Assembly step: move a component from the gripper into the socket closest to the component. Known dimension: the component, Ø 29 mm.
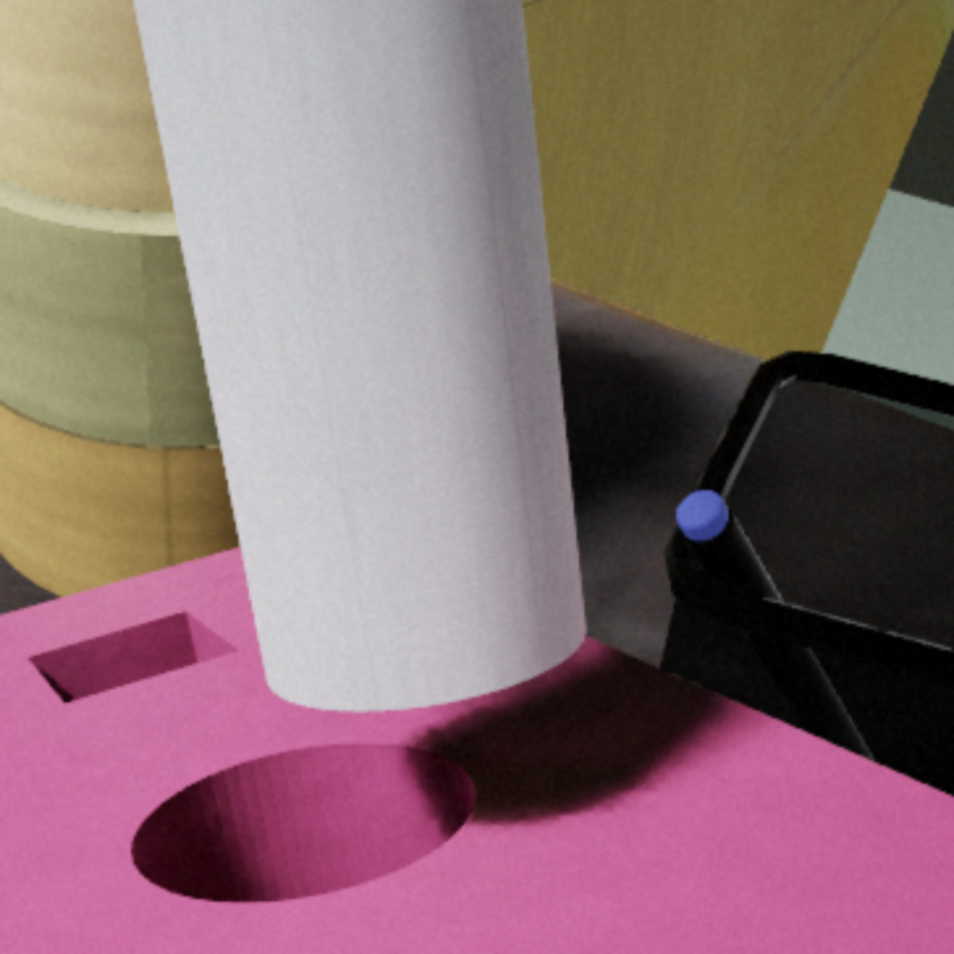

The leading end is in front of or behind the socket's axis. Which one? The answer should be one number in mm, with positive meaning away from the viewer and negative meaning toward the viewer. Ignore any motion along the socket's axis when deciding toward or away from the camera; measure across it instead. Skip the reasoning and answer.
-3.2
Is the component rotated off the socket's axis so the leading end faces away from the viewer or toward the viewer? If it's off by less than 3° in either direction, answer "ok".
ok
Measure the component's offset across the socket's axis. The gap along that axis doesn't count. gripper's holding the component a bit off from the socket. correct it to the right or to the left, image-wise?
to the left
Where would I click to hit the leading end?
(423, 649)
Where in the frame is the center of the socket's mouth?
(301, 815)
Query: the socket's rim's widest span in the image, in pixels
348 px
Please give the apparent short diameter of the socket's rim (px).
147 px
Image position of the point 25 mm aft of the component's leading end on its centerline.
(381, 369)
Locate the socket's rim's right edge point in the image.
(474, 785)
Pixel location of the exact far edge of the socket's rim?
(296, 749)
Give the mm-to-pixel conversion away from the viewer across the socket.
4.3
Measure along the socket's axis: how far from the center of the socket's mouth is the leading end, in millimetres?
15.7 mm
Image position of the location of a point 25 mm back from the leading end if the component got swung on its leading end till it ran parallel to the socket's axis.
(380, 370)
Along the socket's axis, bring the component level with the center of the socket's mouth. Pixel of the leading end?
(446, 804)
